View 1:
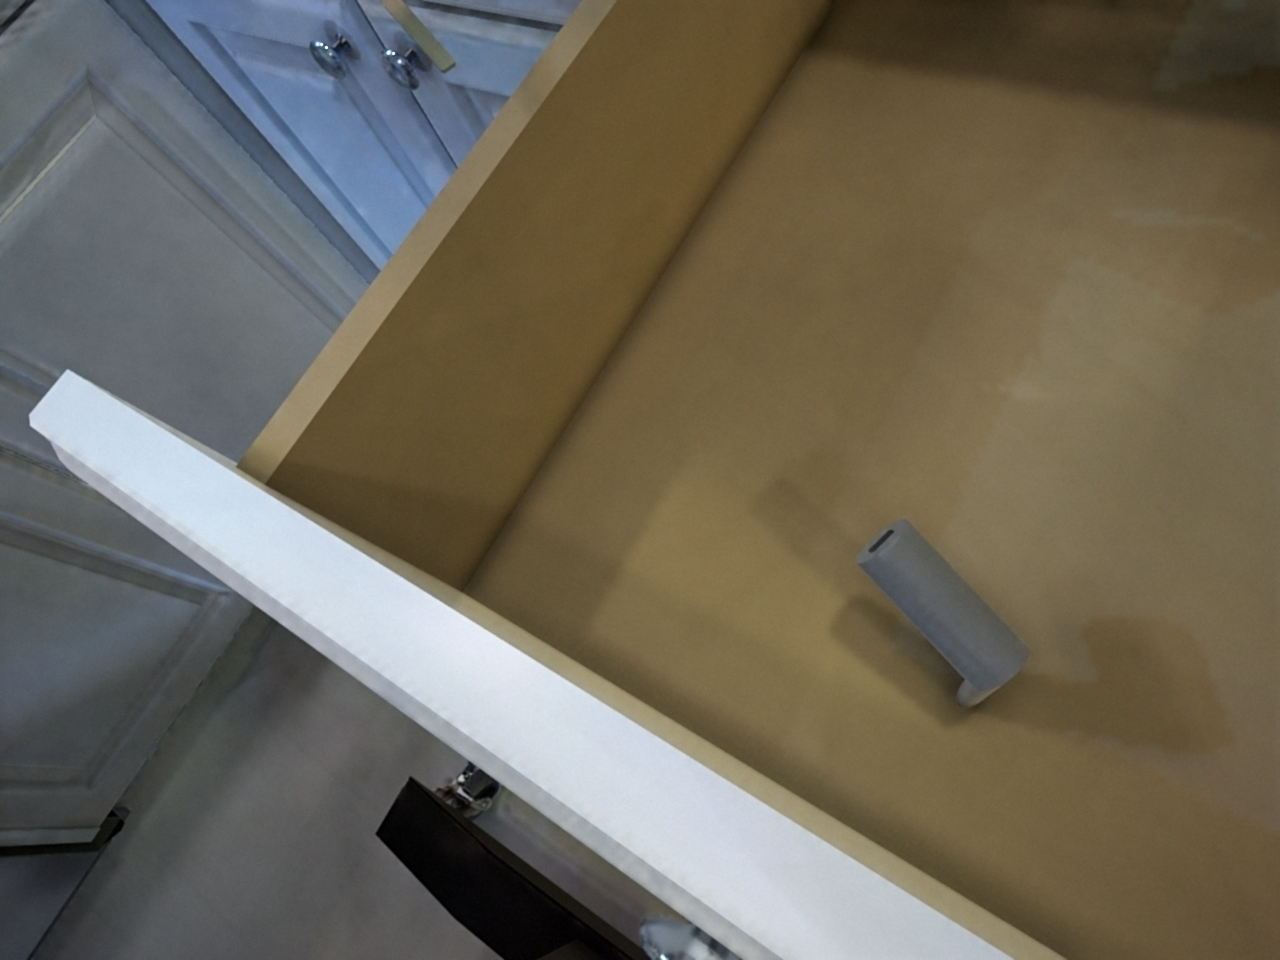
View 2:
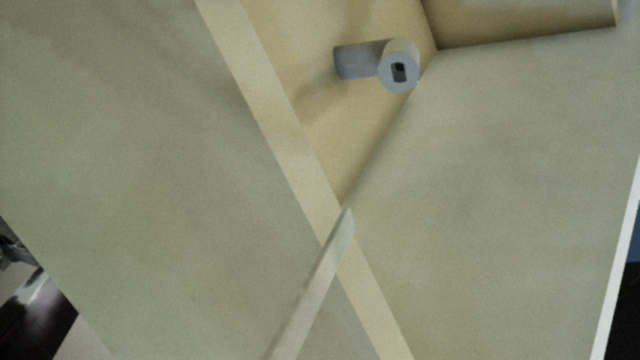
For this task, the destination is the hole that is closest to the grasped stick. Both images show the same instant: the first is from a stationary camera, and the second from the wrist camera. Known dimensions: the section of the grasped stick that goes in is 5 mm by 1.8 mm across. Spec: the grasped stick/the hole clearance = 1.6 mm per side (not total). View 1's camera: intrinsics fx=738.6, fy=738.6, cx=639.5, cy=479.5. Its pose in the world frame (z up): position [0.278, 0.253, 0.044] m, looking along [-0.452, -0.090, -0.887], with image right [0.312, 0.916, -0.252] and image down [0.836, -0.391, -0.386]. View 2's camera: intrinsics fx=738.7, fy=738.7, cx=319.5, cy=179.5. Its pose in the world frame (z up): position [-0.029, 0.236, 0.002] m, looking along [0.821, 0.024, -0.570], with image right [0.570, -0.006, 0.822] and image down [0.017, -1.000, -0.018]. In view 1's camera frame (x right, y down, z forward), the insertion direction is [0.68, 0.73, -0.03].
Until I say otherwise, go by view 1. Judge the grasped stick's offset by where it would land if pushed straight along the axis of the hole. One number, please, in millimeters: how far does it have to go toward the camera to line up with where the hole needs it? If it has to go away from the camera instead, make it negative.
+4.7 mm
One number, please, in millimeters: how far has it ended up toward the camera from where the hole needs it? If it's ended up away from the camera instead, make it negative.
-4.7 mm
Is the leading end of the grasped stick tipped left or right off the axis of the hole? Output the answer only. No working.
Left
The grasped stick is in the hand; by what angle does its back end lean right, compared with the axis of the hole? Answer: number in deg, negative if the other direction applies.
2
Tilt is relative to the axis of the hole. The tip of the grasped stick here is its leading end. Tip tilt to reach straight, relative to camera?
6° away from the camera.
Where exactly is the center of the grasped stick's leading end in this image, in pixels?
(449, 68)
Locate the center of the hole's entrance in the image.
(881, 541)
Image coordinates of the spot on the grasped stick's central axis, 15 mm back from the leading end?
(415, 28)
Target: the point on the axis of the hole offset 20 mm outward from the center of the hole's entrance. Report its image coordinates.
(825, 481)
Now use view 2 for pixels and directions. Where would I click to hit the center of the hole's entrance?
(398, 72)
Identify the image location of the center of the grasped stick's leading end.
(349, 217)
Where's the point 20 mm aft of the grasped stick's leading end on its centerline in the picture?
(326, 257)
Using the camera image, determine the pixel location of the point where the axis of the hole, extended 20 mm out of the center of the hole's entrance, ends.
(397, 82)
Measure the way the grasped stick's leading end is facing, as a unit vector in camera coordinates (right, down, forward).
[0.22, -0.27, 0.94]
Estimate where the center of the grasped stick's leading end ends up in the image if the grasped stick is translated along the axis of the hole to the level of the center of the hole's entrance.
(387, 64)
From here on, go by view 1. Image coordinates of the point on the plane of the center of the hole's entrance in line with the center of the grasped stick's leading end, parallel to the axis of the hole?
(886, 530)
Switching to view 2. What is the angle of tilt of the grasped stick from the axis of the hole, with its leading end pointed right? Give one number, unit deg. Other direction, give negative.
5
